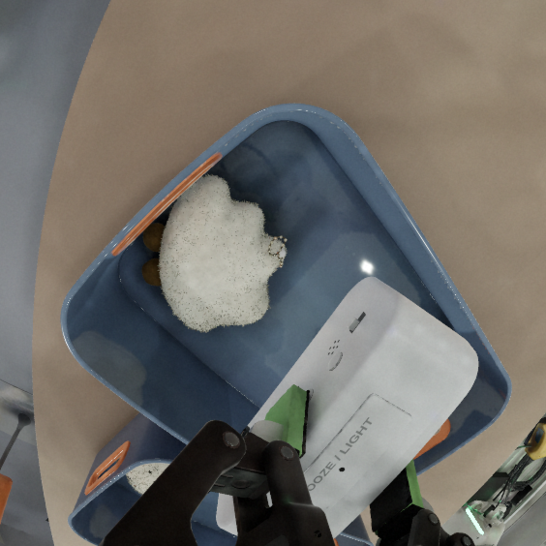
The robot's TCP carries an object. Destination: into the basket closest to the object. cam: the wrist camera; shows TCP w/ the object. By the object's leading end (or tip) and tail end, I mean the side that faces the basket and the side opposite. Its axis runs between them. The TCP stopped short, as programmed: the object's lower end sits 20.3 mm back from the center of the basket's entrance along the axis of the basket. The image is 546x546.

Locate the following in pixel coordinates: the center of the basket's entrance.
(318, 380)
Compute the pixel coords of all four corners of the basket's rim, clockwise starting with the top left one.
(45, 323), (306, 75), (517, 398), (326, 518)
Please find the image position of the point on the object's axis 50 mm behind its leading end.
(337, 442)
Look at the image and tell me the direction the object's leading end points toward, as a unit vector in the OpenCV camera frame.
[-0.15, -0.16, 0.98]
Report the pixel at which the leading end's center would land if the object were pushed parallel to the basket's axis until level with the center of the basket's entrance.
(316, 370)
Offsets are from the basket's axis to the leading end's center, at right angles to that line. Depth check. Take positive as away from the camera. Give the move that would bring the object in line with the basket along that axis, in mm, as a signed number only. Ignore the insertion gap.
+8.3
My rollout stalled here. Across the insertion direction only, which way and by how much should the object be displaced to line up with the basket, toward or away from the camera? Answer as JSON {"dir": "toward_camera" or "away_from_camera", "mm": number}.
{"dir": "away_from_camera", "mm": 8.3}
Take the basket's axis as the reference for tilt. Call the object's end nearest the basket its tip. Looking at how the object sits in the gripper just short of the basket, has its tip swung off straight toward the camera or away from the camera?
Its tip has swung 14.4° away from the camera.
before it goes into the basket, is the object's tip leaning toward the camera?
no
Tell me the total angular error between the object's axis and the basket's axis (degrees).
14.4°
